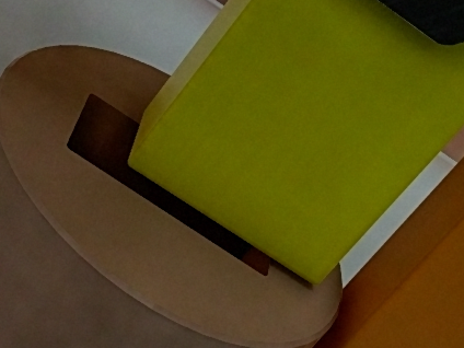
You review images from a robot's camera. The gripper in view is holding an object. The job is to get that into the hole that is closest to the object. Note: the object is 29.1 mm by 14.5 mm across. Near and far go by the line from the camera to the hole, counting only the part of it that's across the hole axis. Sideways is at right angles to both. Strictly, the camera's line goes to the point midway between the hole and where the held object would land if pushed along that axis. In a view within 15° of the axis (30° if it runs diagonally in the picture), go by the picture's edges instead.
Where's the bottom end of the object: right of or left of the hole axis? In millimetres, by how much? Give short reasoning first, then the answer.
Lower end at (227, 197), hole at (175, 181)
Gap along the axis ≈ 0.9 mm
Pushed straight in, it lands at (223, 202)
Its miss has a component of 49.9 px right
Scale that way ≈ 7.77 px/mm
Offset = 49.9 / 7.77 = 6.4 mm
Answer: right, 6.4 mm
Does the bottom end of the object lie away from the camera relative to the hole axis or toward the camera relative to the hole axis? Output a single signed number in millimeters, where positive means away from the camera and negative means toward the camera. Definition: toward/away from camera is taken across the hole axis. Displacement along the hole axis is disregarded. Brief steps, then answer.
Lower end at (227, 197), hole at (175, 181)
Gap along the axis ≈ 0.9 mm
Pushed straight in, it lands at (223, 202)
Its miss has a component of 13.4 px away from the camera
Scale that way ≈ 3.71 px/mm
Offset = 13.4 / 3.71 = 3.6 mm
Answer: 3.6
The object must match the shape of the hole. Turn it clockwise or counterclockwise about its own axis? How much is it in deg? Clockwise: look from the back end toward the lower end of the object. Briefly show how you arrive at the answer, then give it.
Across its lower end, its midline runs from (133, 137) to (319, 257)
Matched to the hole, that would run from (134, 136) to (319, 258)
So it's rolled about 1° counterclockwise
Answer: clockwise, 1°
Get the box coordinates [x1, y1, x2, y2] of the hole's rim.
[65, 92, 277, 277]
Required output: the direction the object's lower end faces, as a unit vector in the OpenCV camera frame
[-0.50, 0.73, 0.47]
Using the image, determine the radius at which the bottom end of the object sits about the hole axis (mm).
7.4 mm
